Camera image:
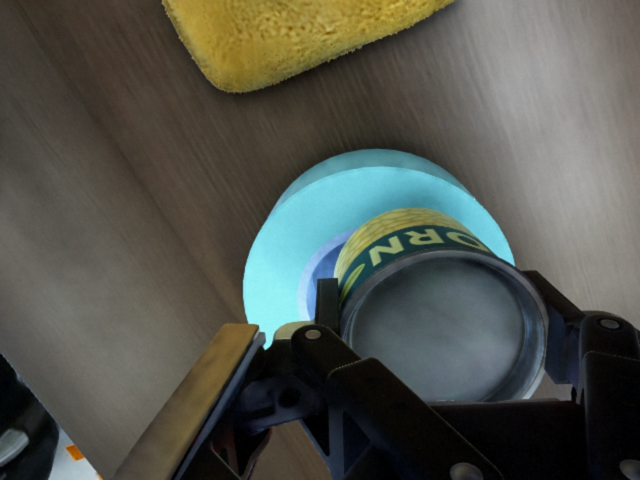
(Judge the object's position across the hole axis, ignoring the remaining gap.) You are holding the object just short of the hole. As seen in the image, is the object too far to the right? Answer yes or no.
Yes

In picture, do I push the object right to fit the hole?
No

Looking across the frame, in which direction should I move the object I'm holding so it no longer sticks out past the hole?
To the left.

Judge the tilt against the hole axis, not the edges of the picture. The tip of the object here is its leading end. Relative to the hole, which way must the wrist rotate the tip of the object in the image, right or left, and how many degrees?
Right, 4 degrees

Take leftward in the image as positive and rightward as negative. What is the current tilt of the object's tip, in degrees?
4°

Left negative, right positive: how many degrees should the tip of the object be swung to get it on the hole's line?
4°

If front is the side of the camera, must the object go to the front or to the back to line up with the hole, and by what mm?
To the back, 17.9 mm.

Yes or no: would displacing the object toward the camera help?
No

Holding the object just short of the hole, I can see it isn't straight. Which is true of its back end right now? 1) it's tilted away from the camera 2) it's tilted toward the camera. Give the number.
2

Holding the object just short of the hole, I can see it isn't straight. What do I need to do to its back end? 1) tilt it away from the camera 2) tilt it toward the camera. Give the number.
1

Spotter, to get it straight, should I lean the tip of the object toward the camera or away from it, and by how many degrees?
Toward the camera, 2°
